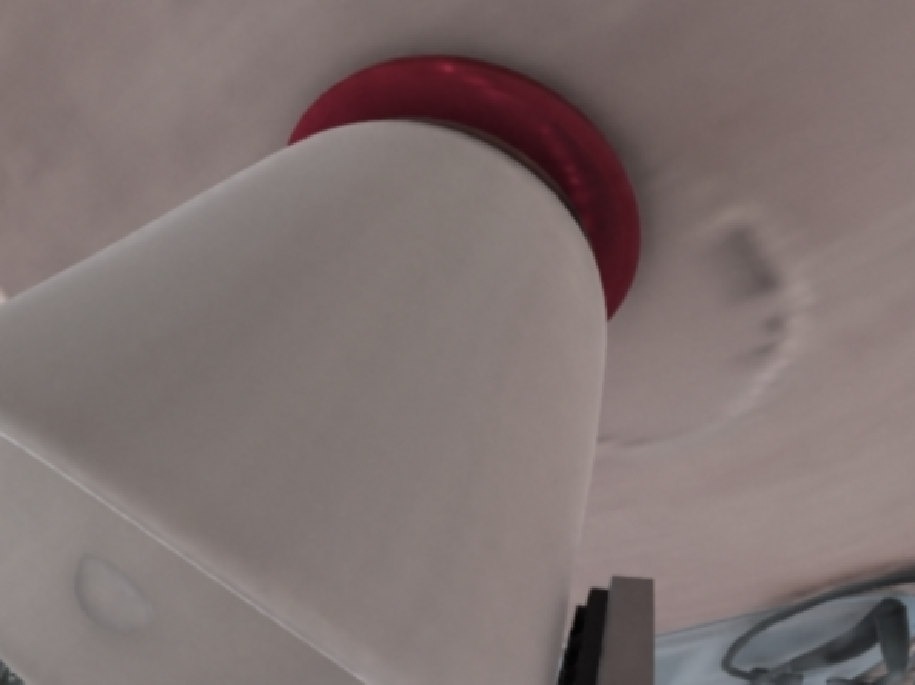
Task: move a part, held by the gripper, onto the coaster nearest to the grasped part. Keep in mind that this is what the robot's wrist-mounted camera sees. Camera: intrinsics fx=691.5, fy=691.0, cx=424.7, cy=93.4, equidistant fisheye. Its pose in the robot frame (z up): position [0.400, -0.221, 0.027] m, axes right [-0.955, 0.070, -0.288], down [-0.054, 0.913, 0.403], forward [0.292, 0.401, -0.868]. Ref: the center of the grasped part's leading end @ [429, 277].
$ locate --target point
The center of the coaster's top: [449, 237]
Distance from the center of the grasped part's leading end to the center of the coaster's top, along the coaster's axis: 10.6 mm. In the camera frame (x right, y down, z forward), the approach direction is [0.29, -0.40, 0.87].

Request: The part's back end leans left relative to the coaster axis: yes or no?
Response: Yes

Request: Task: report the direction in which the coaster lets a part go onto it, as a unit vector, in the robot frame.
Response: [0.00, 0.00, -1.00]

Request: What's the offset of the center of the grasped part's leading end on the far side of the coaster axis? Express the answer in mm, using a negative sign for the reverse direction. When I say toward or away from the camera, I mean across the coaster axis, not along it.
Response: 5

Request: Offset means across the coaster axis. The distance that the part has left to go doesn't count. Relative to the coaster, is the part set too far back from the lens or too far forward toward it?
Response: Too far back from the lens, 5 mm.

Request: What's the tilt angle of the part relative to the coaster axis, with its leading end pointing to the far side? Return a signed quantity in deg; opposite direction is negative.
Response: 9

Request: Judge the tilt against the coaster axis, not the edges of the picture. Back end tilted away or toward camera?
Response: toward

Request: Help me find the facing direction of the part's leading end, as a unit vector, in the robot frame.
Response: [-0.01, 0.18, -0.98]

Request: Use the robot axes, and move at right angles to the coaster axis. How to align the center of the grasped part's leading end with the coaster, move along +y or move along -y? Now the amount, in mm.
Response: -y, 4 mm

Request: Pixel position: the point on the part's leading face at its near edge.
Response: [496, 135]

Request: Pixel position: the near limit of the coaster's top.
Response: [520, 77]

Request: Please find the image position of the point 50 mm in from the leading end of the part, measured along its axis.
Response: [337, 413]

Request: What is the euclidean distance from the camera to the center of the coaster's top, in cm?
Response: 16.2 cm

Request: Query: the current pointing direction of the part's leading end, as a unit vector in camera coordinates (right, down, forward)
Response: [0.31, -0.23, 0.92]

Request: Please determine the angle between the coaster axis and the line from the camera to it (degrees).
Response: 39°

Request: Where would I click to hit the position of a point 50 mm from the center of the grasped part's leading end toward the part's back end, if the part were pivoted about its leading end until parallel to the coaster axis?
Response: [346, 450]

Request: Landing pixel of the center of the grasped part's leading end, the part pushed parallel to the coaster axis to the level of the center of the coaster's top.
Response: [441, 250]

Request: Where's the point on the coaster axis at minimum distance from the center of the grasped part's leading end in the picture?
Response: [436, 264]

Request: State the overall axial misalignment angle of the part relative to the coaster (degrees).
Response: 11°
